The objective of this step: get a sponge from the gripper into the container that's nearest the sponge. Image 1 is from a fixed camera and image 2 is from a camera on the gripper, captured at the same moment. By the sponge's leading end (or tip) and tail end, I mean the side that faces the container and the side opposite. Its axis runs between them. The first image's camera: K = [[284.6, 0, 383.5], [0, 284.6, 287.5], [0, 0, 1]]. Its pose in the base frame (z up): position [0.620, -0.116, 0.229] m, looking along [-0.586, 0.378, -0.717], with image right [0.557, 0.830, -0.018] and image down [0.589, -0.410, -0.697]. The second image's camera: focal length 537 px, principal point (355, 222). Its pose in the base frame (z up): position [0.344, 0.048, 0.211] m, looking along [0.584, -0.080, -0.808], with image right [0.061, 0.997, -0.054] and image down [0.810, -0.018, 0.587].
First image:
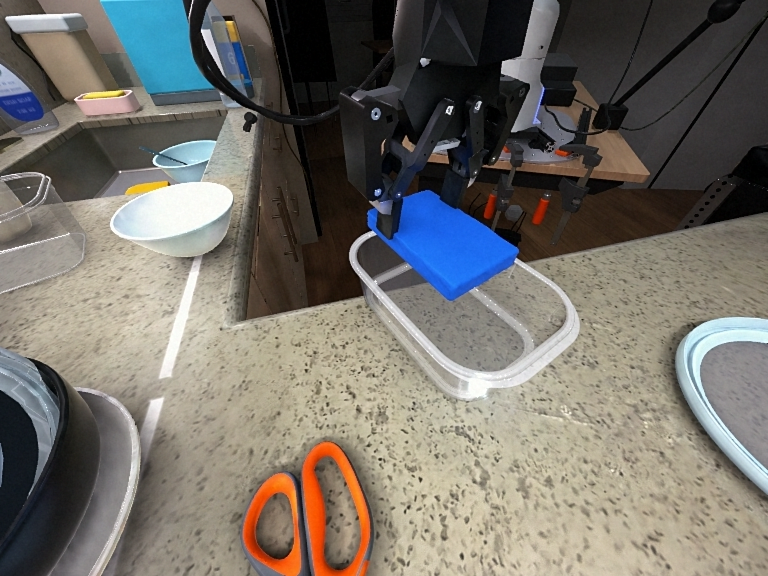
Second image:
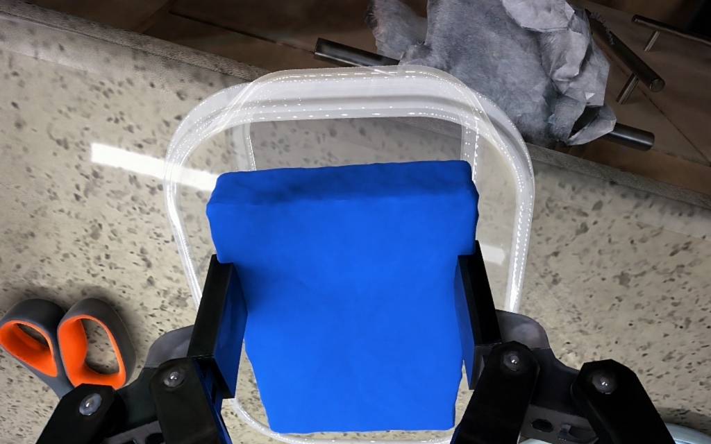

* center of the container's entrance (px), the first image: (450, 273)
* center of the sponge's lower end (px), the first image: (435, 244)
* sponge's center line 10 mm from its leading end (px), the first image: (437, 234)
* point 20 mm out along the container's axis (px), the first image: (454, 255)
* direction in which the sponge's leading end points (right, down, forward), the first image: [-0.02, 0.68, 0.73]
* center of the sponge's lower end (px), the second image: (354, 301)
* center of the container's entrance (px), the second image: (354, 320)
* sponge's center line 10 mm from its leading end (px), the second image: (353, 322)
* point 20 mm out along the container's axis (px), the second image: (351, 359)
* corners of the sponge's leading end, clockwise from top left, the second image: (215, 166), (472, 156), (452, 395), (275, 397)
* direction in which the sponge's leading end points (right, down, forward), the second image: [0.03, -0.61, 0.79]
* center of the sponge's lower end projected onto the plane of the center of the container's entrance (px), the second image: (356, 273)
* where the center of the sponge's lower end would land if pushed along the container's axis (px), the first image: (433, 257)
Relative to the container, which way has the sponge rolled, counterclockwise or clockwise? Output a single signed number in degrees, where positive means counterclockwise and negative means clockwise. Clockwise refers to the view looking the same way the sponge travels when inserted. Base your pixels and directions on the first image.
0
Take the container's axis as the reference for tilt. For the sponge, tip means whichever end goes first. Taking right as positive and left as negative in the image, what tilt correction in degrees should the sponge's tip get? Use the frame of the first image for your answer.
2°
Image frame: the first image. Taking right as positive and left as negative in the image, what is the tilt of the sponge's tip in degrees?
-2°
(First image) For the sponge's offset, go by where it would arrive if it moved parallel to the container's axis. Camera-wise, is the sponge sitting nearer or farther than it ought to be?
farther
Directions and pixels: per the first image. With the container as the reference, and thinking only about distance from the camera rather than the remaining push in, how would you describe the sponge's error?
Further from the camera than the target
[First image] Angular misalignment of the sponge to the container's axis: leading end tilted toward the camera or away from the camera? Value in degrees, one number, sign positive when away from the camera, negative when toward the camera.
0
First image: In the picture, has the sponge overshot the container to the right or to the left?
It has overshot to the left.
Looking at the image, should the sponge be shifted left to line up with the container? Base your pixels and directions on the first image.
No
